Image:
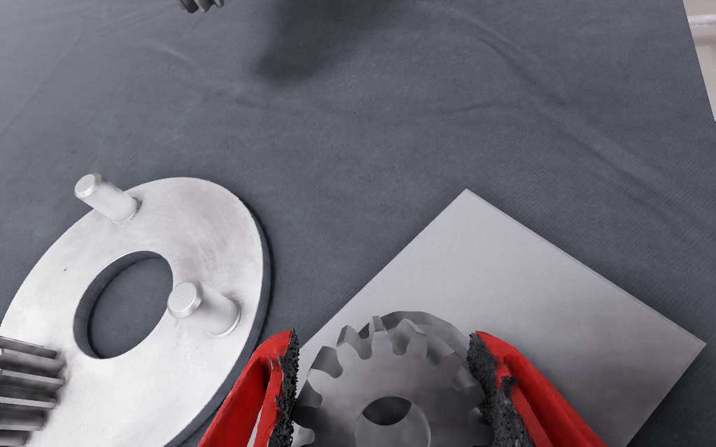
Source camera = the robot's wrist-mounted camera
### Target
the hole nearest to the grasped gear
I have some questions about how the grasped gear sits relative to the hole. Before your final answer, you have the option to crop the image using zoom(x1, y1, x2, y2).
zoom(180, 77, 550, 447)
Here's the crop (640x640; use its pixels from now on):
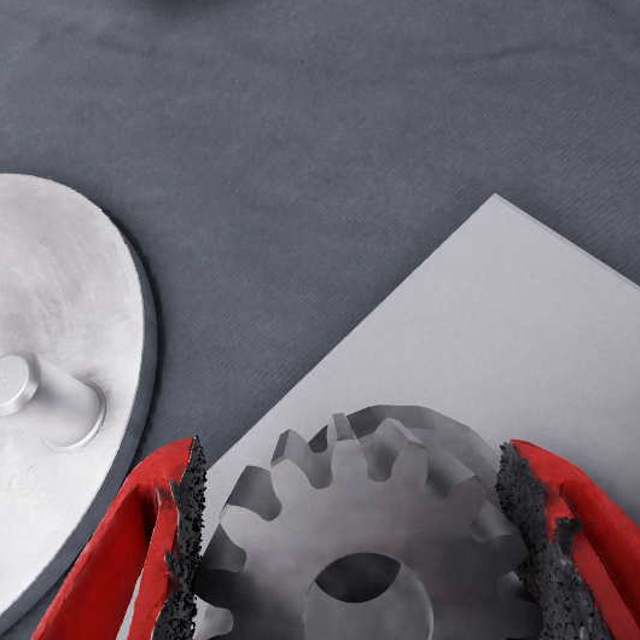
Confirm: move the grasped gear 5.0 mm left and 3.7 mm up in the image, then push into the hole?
No. That move goes the wrong way. Swing the grasped gear's tail end 13° left and 23° up in the image, pivoting on its leading end. Shift the grasped gear 5.0 mm right and 3.7 mm up in the image. Then slide it straight in.
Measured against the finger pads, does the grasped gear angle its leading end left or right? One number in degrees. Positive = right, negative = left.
1
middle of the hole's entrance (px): (393, 534)
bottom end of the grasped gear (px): (353, 551)
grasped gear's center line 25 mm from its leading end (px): (366, 617)
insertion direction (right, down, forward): [0.25, 0.49, 0.83]
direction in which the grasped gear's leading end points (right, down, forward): [0.01, 0.13, 0.99]
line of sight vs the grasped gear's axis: 17°
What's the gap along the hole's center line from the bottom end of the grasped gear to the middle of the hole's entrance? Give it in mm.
Can't tell exactly from nearly end-on: probably 2 to 15 mm. A side view would help.
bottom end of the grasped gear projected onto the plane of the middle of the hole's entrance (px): (365, 558)
